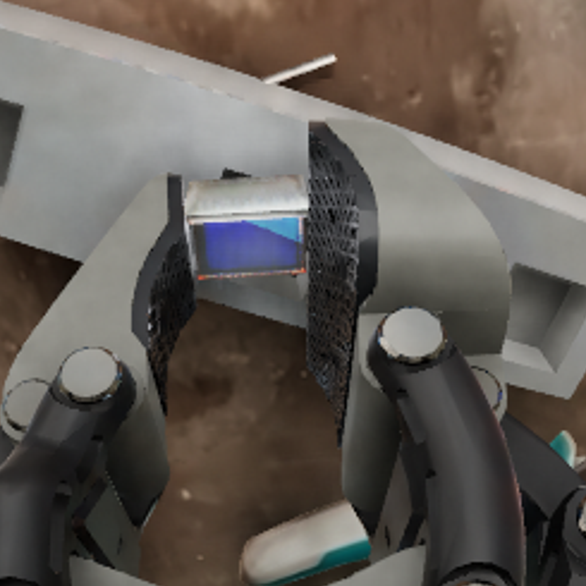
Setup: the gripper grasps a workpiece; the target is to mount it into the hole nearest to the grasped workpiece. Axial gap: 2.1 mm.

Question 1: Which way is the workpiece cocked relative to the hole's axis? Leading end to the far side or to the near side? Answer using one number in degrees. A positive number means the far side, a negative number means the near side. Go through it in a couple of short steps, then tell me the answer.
If it were straight, the workpiece would be seen about 21° from end-on
It's seen about 19° from end-on
Its tail end leans 21 - 19 = 2° to the near side, so its leading end points to the far side
Final answer: 2
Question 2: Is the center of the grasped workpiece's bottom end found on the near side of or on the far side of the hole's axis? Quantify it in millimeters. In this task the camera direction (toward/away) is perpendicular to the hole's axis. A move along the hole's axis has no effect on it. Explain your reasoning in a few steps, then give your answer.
Leading end at (249, 226), hole at (264, 237)
Gap along the axis ≈ 2.1 mm
Pushed straight in, it lands at (249, 222)
Its miss has a component of 15.8 px to the near side
Scale that way ≈ 4.76 px/mm
Offset = 15.8 / 4.76 = 3.3 mm
Final answer: 3.3 mm to the near side
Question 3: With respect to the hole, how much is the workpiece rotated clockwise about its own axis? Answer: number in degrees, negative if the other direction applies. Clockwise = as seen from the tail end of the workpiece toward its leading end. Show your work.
Across its leading end, its midline runs from (194, 230) to (304, 223)
Matched to the hole, that would run from (196, 210) to (300, 243)
So it's rolled about 22° counterclockwise
Final answer: -22
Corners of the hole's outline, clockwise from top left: (224, 167), (341, 204), (301, 302), (190, 269)
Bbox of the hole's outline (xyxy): [190, 167, 341, 302]
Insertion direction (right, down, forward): [0.03, -0.34, 0.94]
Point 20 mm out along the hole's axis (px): (269, 281)
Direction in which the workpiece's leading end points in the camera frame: [0.04, -0.30, 0.95]
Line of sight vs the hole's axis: 22°
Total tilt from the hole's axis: 3°
